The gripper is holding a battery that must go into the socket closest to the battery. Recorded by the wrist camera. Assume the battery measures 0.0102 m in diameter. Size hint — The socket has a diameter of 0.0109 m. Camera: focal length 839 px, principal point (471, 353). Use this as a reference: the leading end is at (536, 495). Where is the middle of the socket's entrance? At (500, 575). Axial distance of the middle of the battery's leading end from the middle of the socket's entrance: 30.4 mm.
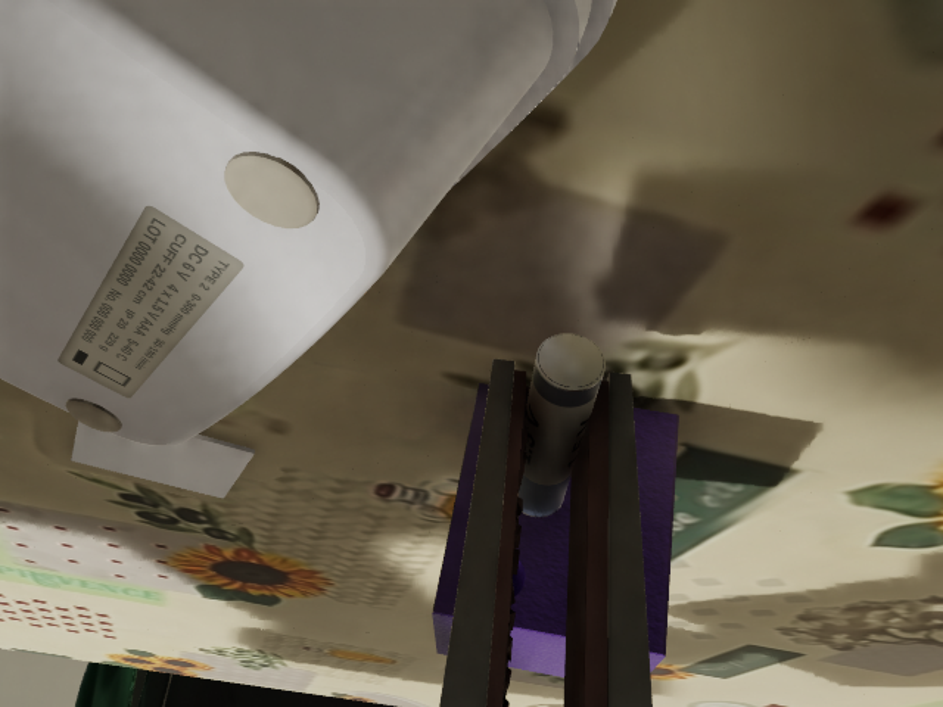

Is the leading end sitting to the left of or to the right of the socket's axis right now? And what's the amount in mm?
right, 4.6 mm
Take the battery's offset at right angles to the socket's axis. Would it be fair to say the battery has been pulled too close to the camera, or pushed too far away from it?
pushed
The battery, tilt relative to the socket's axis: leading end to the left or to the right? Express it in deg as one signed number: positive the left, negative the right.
2
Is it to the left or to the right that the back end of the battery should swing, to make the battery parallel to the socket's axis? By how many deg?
left, 2 degrees
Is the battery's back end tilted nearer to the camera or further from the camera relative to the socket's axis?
further
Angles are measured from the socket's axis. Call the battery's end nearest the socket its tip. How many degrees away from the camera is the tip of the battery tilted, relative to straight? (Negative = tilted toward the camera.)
-5°
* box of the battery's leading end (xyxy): [508, 471, 563, 520]
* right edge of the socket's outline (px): (525, 580)
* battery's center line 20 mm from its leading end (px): (549, 442)
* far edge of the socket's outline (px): (504, 551)
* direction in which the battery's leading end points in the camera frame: [-0.05, 0.59, 0.81]
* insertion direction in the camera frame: [-0.01, 0.53, 0.85]
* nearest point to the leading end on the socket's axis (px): (506, 526)
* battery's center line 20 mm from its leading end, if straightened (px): (544, 450)
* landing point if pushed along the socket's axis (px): (525, 548)
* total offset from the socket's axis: 8.3 mm
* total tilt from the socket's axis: 5 degrees
